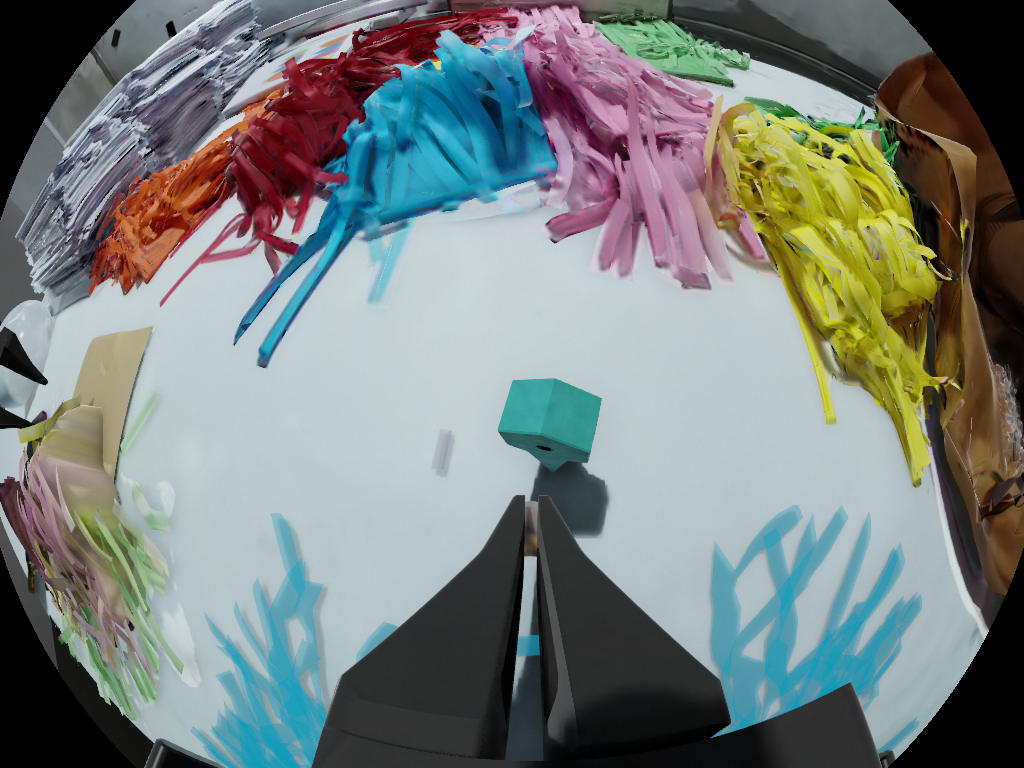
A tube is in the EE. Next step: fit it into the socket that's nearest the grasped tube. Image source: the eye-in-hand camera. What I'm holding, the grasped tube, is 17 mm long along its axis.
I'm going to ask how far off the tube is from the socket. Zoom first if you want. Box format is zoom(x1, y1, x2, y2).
zoom(420, 410, 600, 590)
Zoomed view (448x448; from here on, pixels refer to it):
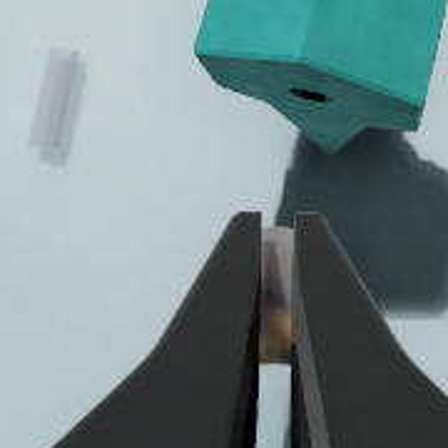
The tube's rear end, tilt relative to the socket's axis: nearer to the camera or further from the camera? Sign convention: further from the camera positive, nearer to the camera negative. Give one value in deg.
-9
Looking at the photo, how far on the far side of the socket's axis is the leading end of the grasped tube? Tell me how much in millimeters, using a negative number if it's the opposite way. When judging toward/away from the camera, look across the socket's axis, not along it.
6.8
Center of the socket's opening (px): (310, 95)
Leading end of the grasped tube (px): (277, 230)
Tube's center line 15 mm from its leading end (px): (274, 350)
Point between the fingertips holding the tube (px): (277, 249)
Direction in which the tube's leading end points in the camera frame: [0.04, -0.87, 0.50]
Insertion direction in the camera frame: [0.28, -0.90, 0.34]
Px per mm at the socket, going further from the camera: 1.7
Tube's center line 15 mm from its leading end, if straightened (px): (244, 345)
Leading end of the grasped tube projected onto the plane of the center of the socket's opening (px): (311, 107)
